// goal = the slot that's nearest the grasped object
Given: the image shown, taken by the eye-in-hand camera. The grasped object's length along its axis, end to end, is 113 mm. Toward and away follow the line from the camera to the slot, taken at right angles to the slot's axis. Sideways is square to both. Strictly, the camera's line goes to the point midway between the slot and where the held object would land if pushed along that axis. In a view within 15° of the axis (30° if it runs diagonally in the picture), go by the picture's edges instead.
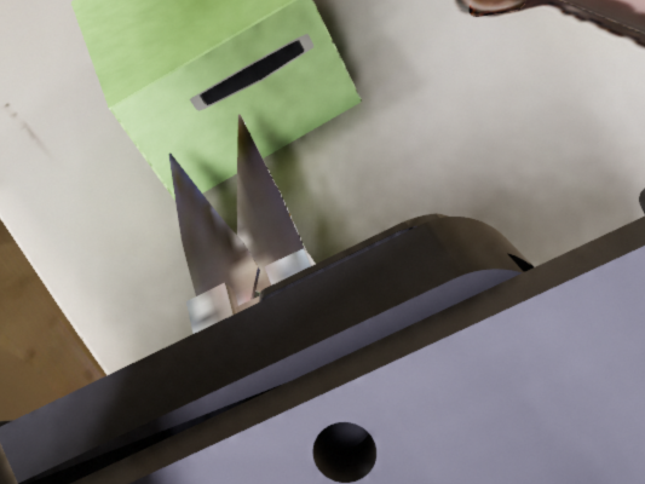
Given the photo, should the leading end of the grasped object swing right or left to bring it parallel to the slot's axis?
Left

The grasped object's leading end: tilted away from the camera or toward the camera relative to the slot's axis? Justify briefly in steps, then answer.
Leading end at (205, 134)
30 mm back along its center line: (240, 241)
If it were straight, that would be at (247, 223)
The difference has a component of 13.7 px away from the camera
At about 3.96 px/mm, that's 13.7 / 3.96 = 3.5 mm
Its back end leans asin(3.5 / 30) = 7° that way, so its leading end points toward the camera
Answer: Toward

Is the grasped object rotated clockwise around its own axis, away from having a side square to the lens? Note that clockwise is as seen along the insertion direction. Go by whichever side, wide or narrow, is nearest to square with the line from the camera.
No

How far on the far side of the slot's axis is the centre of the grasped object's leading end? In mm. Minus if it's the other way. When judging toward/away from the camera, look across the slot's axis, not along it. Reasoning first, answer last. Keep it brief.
Leading end at (205, 134), slot at (252, 74)
Gap along the axis ≈ 8.9 mm
Pushed straight in, it lands at (194, 111)
Its miss has a component of 5.1 px away from the camera
Scale that way ≈ 3.86 px/mm
Offset = 5.1 / 3.86 = 1.3 mm
Answer: 1.3

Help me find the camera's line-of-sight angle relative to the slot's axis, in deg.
36

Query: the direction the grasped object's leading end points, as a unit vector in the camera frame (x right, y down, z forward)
[-0.22, -0.70, 0.68]

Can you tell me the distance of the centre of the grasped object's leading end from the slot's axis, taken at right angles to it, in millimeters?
14.6
